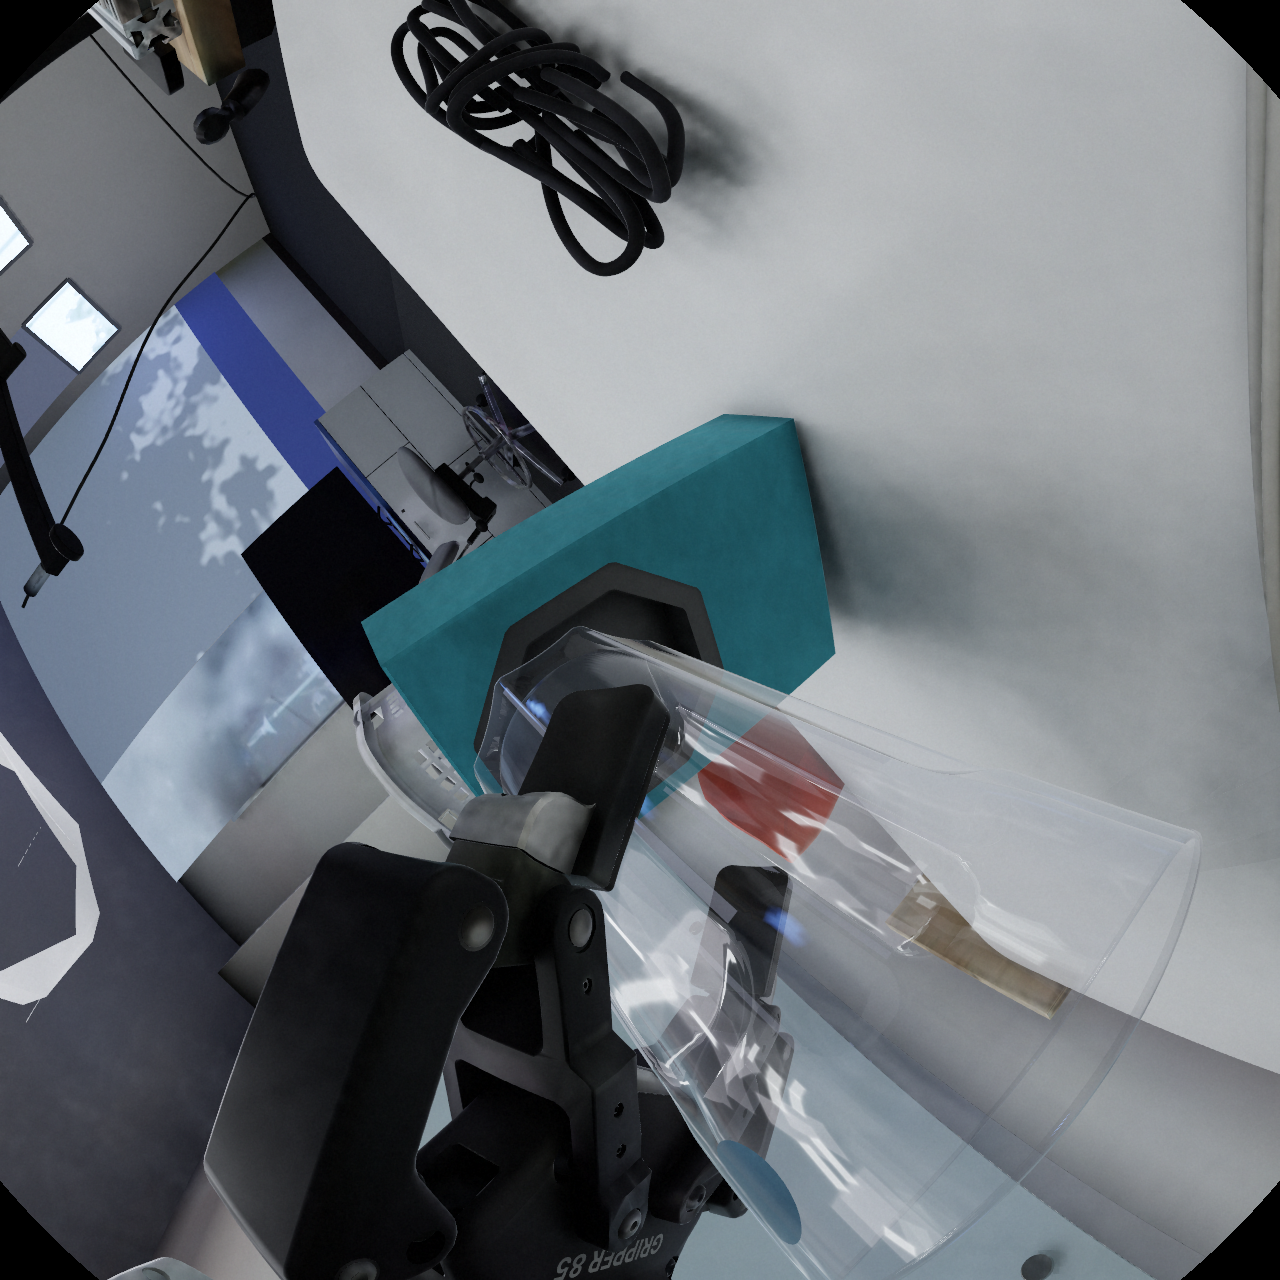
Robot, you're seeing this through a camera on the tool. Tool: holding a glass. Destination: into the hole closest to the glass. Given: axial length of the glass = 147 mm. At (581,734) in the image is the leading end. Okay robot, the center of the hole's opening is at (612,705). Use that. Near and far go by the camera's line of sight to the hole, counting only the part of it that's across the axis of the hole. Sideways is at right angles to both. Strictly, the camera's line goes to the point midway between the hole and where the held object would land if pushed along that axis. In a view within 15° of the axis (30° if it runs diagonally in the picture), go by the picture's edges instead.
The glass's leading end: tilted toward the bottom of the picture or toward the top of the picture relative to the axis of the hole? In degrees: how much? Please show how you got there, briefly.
Leading end at (581,734)
50 mm back along its center line: (683,822)
If it were straight, that would be at (683,827)
The difference has a component of 4.2 px toward the top of the picture
At about 4.18 px/mm, that's 4.2 / 4.18 = 1.0 mm
Its tail end leans asin(1.0 / 50) = 1° that way, so its leading end points toward the bottom of the picture
So: Down, 1°
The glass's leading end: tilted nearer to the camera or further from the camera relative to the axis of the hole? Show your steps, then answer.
If it were straight, the glass would be seen about 41° from end-on
It's seen about 40° from end-on
Its tail end leans 41 - 40 = 1° nearer to the camera, so its leading end points further from the camera
So: Further
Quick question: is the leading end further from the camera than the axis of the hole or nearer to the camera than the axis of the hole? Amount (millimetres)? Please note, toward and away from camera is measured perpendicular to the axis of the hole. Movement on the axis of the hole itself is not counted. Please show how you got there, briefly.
Leading end at (581,734), hole at (612,705)
Gap along the axis ≈ 3.1 mm
Pushed straight in, it lands at (576,730)
Its miss has a component of 11.1 px nearer to the camera
Scale that way ≈ 2.46 px/mm
Offset = 11.1 / 2.46 = 4.5 mm
So: Nearer, 4.5 mm
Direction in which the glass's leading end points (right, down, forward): [-0.55, -0.29, 0.78]
